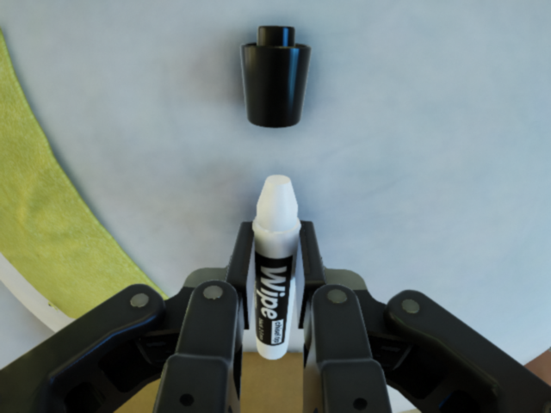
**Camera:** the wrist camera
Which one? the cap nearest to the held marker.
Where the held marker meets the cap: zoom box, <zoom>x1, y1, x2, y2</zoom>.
<zoom>180, 100, 440, 360</zoom>
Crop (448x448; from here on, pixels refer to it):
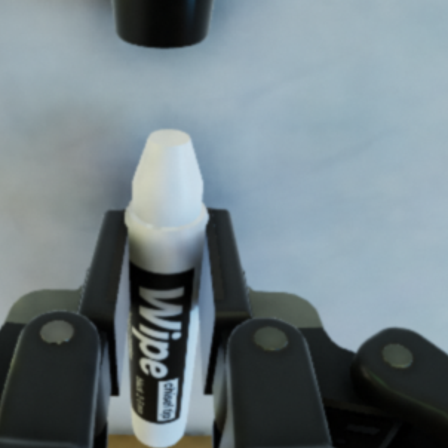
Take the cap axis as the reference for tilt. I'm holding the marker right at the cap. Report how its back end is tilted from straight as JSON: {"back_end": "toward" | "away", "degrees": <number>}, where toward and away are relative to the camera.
{"back_end": "toward", "degrees": 10}
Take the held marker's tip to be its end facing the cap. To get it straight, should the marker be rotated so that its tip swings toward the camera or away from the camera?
Toward the camera
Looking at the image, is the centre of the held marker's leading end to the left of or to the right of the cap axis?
right
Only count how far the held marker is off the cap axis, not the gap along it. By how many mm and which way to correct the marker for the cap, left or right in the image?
2.0 mm left
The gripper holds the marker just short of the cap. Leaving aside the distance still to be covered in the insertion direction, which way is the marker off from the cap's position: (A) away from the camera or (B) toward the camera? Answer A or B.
B
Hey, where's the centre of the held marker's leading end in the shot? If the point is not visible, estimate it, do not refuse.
(169, 137)
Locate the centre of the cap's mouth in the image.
(161, 31)
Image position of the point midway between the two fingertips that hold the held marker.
(165, 246)
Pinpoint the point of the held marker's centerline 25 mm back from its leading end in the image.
(165, 240)
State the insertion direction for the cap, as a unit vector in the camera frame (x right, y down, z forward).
[0.03, -0.77, -0.64]
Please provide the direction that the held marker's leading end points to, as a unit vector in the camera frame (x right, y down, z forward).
[0.03, -0.87, -0.50]
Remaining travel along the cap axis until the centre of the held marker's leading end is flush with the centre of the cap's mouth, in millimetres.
20.5 mm
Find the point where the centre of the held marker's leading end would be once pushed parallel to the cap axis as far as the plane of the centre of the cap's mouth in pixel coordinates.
(173, 38)
